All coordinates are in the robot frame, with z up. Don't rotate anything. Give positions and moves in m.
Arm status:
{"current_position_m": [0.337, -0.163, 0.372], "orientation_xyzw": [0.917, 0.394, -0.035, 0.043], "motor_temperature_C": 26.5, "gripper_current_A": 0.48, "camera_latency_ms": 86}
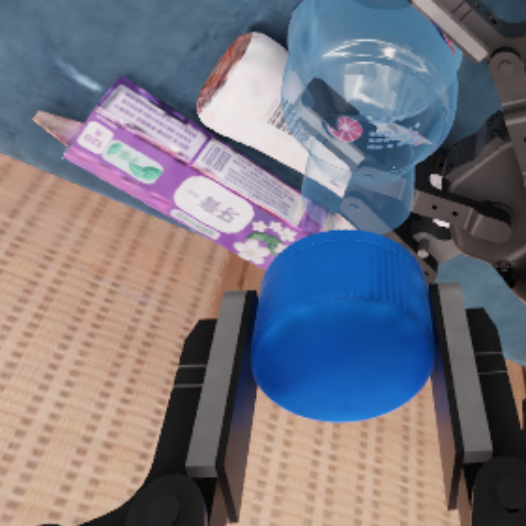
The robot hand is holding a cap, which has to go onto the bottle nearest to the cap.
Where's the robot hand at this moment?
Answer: [0.337, -0.163, 0.372]
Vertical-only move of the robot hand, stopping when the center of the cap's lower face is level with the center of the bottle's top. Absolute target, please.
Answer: [0.337, -0.163, 0.337]
